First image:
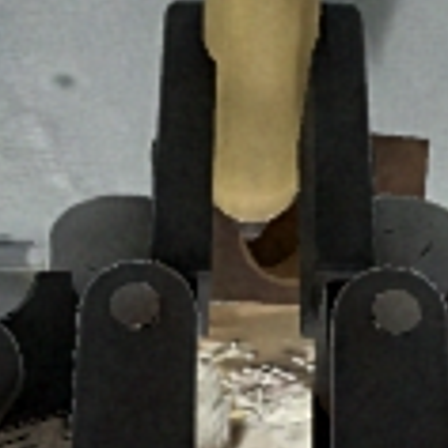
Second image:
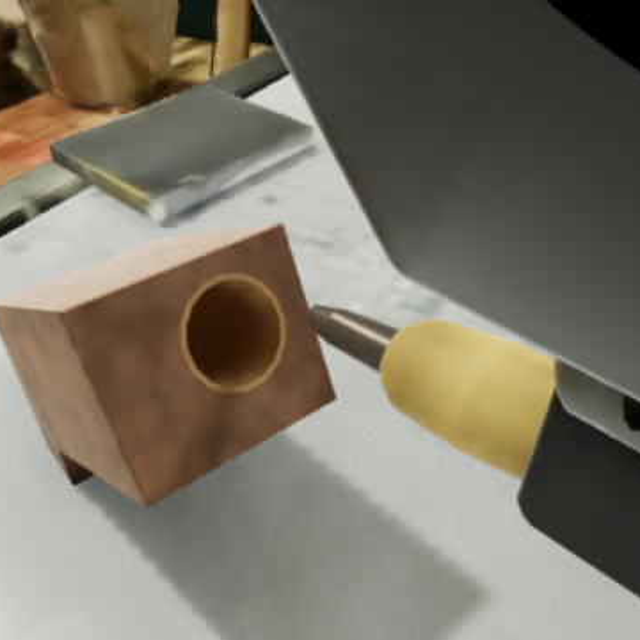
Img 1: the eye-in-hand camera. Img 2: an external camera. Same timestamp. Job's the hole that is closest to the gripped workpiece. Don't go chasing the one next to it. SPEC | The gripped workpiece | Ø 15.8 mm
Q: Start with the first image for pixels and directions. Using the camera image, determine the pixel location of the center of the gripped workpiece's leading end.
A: [249, 229]

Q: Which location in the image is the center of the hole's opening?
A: [292, 232]

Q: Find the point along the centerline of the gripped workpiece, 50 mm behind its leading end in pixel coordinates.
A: [257, 87]

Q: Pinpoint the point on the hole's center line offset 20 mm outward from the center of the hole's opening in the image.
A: [312, 235]

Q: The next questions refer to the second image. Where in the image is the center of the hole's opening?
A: [235, 334]

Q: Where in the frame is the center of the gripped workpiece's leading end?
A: [312, 315]

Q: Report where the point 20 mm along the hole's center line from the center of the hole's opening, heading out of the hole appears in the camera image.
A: [306, 342]

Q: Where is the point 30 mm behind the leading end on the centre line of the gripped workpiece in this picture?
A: [479, 393]

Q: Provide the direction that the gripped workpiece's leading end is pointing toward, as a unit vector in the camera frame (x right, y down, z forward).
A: [-0.74, -0.43, 0.52]

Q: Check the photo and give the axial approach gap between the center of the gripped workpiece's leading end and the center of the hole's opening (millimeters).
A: 9.6 mm

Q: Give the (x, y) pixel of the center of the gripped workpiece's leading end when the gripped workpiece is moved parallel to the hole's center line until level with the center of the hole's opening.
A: [279, 313]

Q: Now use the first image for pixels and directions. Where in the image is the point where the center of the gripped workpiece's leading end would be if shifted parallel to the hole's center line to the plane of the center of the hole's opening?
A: [242, 228]

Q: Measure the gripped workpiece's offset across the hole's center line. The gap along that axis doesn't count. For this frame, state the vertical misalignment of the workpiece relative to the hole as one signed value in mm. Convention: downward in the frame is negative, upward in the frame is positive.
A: +0.7 mm

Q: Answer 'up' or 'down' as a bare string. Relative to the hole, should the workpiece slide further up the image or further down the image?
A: down

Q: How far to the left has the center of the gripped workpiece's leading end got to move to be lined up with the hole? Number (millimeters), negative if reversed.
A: -8.8

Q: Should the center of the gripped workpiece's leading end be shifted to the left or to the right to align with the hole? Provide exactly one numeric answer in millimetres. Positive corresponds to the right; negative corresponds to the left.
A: 8.8

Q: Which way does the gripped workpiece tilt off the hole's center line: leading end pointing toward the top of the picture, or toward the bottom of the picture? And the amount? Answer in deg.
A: Down, 23°

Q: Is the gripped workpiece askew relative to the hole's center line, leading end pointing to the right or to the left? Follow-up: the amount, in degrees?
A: Right, 6°

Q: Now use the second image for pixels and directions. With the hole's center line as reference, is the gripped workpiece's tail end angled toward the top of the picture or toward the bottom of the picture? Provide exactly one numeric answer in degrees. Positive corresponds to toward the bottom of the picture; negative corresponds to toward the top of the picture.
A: 17
